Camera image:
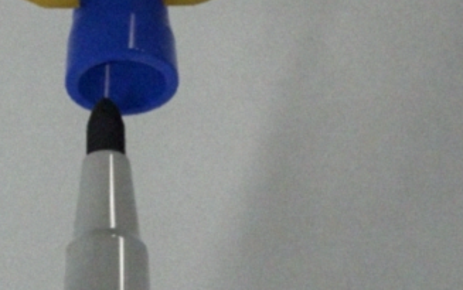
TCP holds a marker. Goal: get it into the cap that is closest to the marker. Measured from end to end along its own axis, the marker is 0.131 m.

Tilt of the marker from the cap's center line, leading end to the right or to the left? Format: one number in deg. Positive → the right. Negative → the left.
0.3

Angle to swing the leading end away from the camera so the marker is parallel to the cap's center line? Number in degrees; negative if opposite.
0.2

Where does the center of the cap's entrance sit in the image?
(122, 86)

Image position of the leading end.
(105, 99)

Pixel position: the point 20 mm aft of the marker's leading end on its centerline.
(106, 251)

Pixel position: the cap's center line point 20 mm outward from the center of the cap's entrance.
(125, 236)

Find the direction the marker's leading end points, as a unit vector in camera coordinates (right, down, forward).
[0.00, -0.87, 0.49]

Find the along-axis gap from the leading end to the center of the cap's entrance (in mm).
2.0 mm

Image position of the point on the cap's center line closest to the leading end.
(122, 100)

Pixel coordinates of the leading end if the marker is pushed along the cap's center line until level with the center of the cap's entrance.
(105, 85)
